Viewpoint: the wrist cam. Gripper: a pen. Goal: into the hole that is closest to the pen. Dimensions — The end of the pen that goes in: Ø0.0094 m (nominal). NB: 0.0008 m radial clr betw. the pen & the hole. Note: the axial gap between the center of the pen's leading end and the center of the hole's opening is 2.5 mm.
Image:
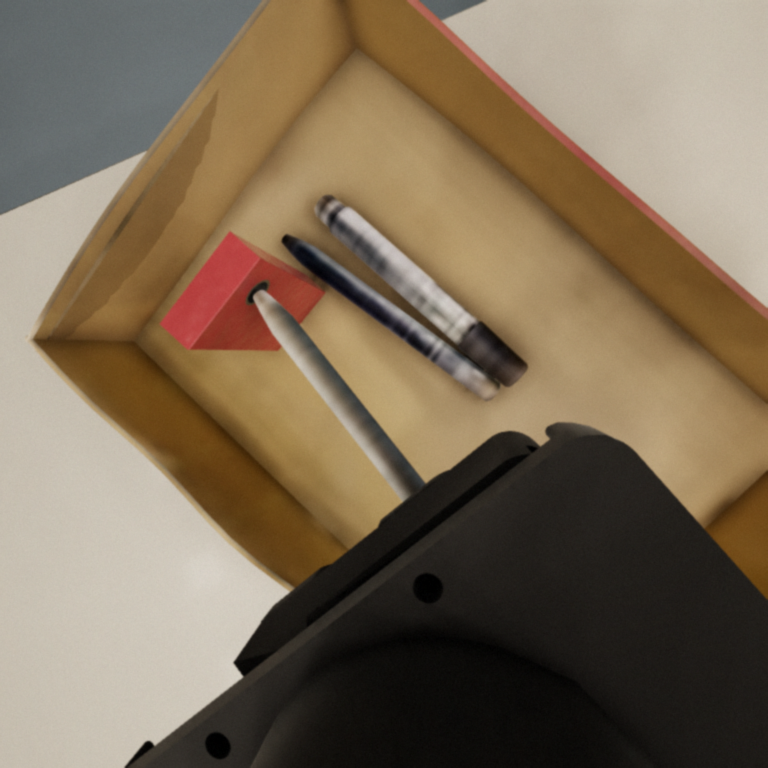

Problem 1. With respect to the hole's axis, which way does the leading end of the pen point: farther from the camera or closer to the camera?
Farther
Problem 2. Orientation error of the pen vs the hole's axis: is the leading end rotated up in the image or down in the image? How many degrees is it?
Up, 9°
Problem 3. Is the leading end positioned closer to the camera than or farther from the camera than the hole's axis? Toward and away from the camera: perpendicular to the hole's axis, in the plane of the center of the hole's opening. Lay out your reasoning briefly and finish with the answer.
Leading end at (259, 294), hole at (257, 292)
Gap along the axis ≈ 2.5 mm
Pushed straight in, it lands at (254, 290)
Its miss has a component of 3.7 px closer to the camera
Scale that way ≈ 1.01 px/mm
Offset = 3.7 / 1.01 = 3.7 mm
Answer: Closer
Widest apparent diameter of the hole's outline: 27 px
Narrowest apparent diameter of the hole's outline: 11 px
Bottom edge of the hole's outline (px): (248, 302)
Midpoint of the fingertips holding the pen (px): (455, 539)
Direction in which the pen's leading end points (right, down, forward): [-0.62, -0.76, 0.18]
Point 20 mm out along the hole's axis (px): (292, 324)
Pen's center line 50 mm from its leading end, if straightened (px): (349, 375)
